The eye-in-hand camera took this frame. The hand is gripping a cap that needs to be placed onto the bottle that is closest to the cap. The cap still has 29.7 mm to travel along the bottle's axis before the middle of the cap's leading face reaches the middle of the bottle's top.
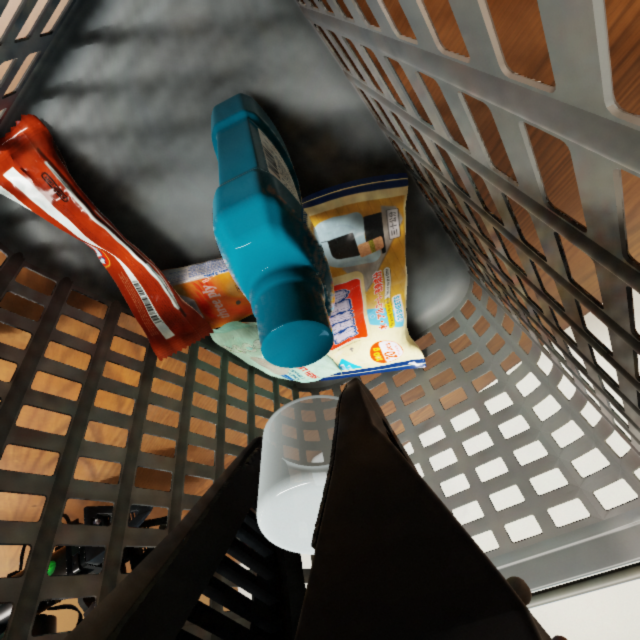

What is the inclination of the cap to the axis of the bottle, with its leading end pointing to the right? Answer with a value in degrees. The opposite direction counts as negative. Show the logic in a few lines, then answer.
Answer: Leading end at (317, 434)
10 mm back along its center line: (320, 462)
If it were straight, that would be at (324, 466)
The difference has a component of 3.2 px to the left
At about 3.52 px/mm, that's 3.2 / 3.52 = 0.9 mm
Its rear end leans asin(0.9 / 10) = 5° that way, so its leading end points to the right
Answer: 5
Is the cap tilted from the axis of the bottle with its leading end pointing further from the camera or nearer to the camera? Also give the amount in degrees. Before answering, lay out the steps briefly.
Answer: If it were straight, the cap would be seen about 65° from end-on
It's seen about 48° from end-on
Its rear end leans 65 - 48 = 17° nearer to the camera, so its leading end points further from the camera
Answer: 17° further
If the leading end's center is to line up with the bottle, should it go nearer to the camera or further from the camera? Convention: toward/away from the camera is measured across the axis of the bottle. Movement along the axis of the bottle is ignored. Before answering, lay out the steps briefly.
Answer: Leading end at (317, 434), bottle at (298, 348)
Gap along the axis ≈ 29.7 mm
Pushed straight on, it lands at (301, 357)
Its miss has a component of 10.0 px further from the camera
Scale that way ≈ 1.71 px/mm
Offset = 10.0 / 1.71 = 5.8 mm
Answer: Nearer
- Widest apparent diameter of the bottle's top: 74 px
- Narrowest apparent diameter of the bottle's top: 45 px
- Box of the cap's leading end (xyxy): [262, 393, 370, 469]
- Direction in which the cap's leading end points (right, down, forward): [-0.08, -0.51, 0.86]
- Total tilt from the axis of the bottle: 18°
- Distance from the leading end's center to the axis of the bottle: 5.8 mm
